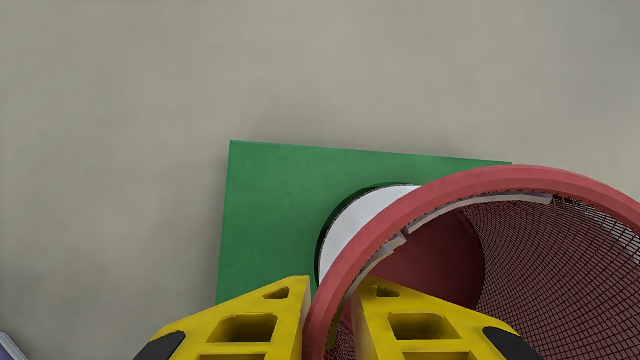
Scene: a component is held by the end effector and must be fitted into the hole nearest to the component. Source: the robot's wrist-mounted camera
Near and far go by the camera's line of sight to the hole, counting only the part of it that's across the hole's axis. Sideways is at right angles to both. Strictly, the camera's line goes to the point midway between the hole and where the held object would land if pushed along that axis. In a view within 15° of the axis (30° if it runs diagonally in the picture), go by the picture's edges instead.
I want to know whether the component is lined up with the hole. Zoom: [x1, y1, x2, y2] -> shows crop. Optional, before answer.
[210, 70, 500, 360]
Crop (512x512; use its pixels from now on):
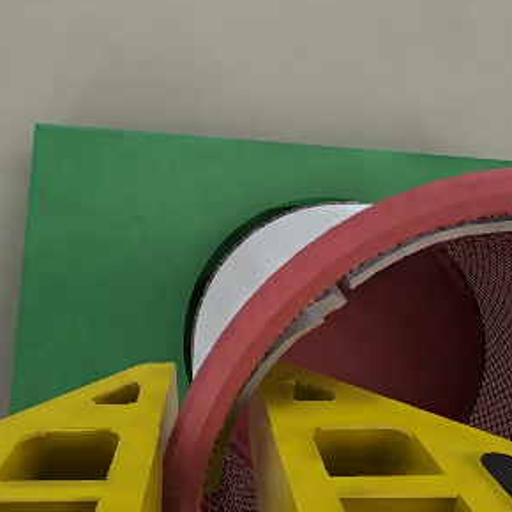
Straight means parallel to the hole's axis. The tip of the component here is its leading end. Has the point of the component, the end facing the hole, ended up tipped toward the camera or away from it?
Away from it
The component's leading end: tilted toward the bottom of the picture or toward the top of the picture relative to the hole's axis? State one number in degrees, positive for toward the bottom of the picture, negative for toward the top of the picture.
-8
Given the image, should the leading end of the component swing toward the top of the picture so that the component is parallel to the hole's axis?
no
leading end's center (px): (338, 349)
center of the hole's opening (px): (328, 342)
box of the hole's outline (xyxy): [184, 198, 466, 494]
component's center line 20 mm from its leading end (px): (359, 370)
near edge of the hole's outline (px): (193, 287)
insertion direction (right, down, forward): [-0.10, 0.11, 0.99]
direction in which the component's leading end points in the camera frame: [-0.02, -0.01, 1.00]
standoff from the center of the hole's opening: 14 mm
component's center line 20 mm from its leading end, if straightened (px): (365, 360)
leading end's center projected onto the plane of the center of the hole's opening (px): (323, 342)
